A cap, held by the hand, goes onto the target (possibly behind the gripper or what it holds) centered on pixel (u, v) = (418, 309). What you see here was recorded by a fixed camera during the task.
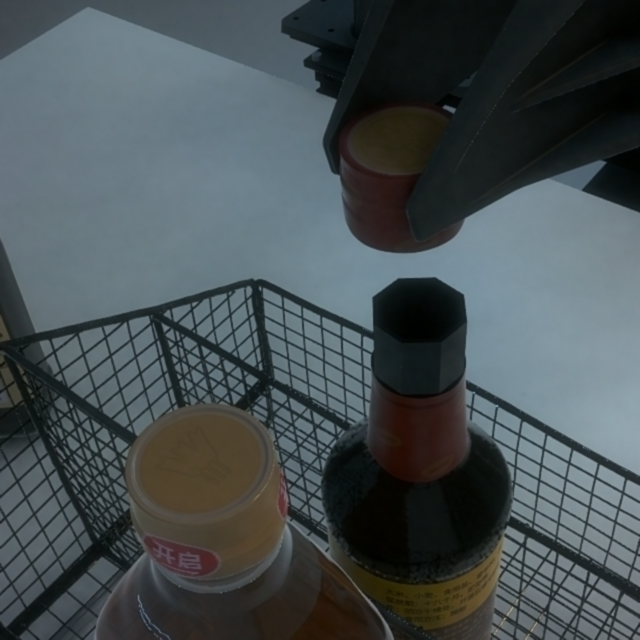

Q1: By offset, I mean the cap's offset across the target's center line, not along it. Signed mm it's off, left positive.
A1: 3.7 mm
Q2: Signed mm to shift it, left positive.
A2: -3.7 mm
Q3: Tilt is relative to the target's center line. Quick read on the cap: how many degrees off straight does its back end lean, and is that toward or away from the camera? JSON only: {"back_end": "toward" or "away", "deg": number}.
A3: {"back_end": "toward", "deg": 2}
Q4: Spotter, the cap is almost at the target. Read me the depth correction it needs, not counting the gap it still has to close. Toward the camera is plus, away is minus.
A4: +8.0 mm
